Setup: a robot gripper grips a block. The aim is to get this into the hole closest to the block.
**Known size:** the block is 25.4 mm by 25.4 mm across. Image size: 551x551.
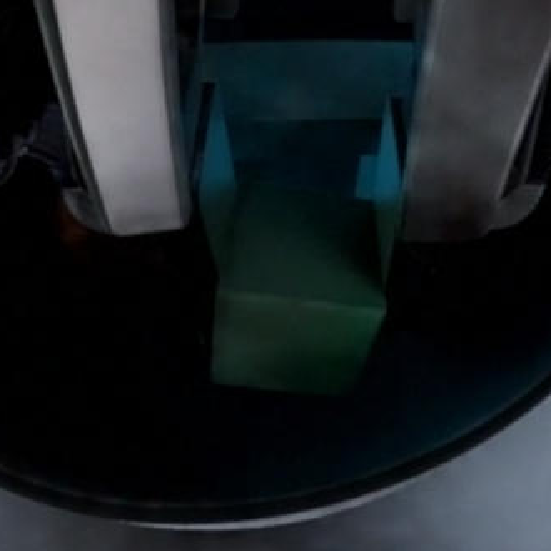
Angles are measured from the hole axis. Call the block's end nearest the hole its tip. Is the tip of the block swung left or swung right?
It's swung right.
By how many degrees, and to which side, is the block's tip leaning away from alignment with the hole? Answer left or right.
7 degrees, right
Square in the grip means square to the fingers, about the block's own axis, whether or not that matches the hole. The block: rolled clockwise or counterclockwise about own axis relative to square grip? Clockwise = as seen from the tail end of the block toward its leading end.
Clockwise
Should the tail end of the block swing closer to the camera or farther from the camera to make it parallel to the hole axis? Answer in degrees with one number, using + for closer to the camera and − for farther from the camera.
-7
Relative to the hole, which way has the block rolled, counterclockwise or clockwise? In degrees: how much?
Clockwise, 8°
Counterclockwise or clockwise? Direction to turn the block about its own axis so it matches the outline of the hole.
Counterclockwise
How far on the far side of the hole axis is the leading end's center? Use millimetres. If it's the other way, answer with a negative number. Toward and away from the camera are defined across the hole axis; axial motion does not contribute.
1.7
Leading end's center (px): (298, 237)
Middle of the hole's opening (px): (294, 213)
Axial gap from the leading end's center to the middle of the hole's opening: 4.5 mm
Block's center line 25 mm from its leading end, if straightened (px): (311, 358)
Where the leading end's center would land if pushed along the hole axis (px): (296, 218)
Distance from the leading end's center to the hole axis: 1.7 mm
